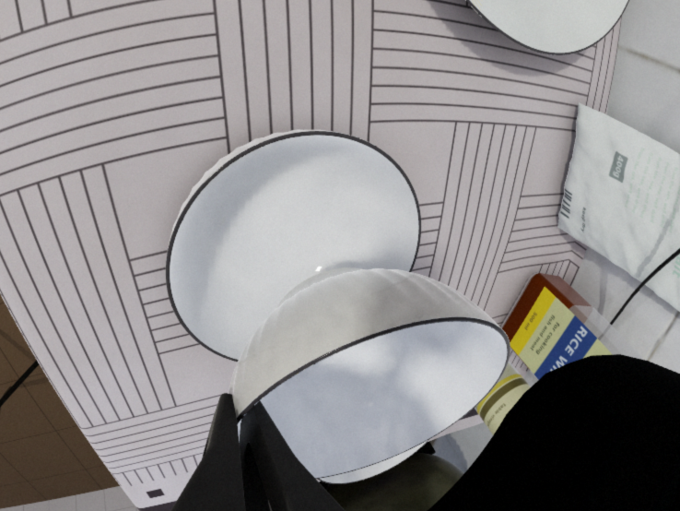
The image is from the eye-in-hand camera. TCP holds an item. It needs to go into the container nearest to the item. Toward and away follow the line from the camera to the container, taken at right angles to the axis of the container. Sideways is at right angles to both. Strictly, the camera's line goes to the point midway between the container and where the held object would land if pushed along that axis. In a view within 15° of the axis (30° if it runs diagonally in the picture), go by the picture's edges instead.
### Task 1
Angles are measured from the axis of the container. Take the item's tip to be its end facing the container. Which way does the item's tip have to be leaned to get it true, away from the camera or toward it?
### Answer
Away
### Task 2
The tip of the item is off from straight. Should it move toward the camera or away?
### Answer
away
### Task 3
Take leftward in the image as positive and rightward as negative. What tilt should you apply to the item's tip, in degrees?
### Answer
7°
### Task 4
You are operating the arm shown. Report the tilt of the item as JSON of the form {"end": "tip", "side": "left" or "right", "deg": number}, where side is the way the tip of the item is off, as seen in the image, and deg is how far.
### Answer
{"end": "tip", "side": "right", "deg": 7}
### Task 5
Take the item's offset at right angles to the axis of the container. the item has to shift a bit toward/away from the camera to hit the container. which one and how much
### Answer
toward, 24 mm
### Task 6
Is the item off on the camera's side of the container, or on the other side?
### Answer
the other side
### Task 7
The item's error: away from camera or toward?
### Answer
Away from the camera.
